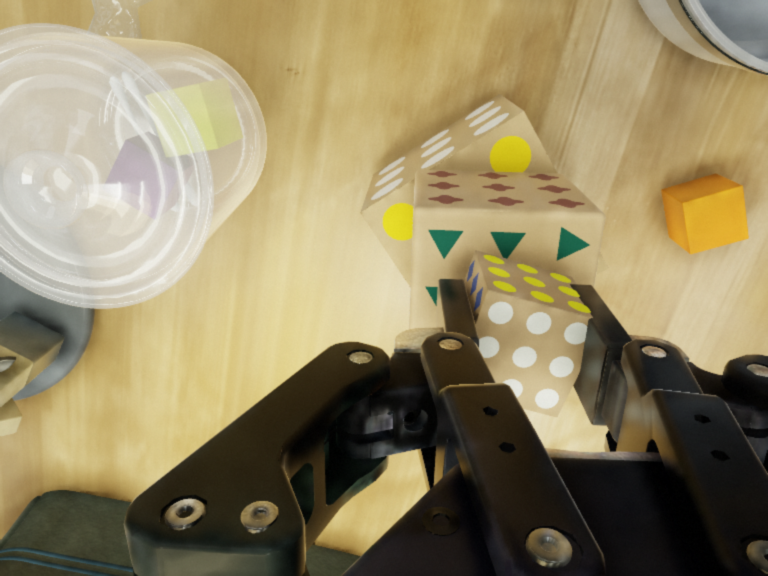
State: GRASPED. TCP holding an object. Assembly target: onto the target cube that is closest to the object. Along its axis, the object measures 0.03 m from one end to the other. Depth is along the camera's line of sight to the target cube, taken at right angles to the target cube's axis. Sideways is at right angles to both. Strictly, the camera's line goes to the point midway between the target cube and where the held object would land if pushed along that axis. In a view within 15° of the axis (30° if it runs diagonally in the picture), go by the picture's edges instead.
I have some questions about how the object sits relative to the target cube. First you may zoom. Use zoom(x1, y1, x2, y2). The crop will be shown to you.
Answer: zoom(340, 120, 750, 530)
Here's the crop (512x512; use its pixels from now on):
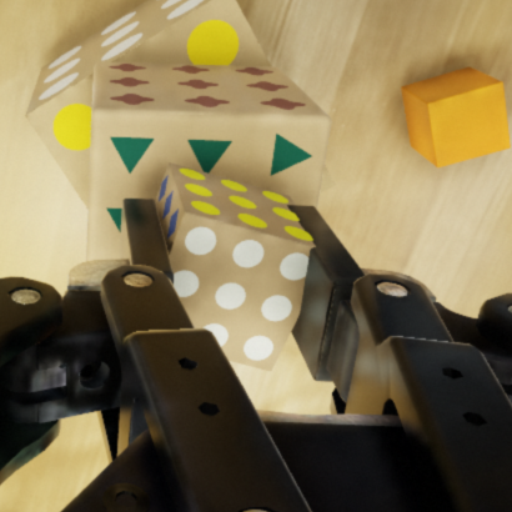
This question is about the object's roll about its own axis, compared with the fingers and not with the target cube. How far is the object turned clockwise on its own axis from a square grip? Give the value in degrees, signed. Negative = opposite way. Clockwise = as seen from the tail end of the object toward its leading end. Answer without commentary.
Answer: 14
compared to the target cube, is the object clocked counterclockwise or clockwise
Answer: clockwise
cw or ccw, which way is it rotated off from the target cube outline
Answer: cw
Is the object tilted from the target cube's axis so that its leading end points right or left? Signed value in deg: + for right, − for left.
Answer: -1
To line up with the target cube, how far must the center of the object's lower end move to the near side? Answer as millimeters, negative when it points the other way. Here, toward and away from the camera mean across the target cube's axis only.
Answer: 2
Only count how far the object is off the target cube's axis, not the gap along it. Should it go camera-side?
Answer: Yes.
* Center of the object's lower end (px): (207, 234)
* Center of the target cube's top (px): (201, 222)
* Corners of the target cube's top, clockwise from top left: (93, 109), (334, 117), (299, 324), (84, 315)
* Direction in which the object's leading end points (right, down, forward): [0.04, -0.38, 0.92]
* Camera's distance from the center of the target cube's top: 17.9 cm
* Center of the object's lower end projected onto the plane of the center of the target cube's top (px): (206, 231)
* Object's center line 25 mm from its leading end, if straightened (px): (223, 285)
